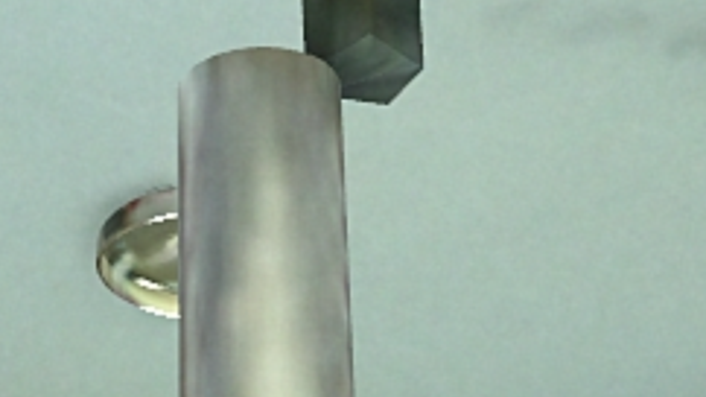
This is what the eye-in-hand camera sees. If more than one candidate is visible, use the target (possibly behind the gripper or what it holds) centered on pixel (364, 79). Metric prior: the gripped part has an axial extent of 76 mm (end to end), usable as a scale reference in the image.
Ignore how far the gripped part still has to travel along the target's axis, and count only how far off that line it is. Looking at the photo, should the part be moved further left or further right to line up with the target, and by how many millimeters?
Further right, 7.9 mm
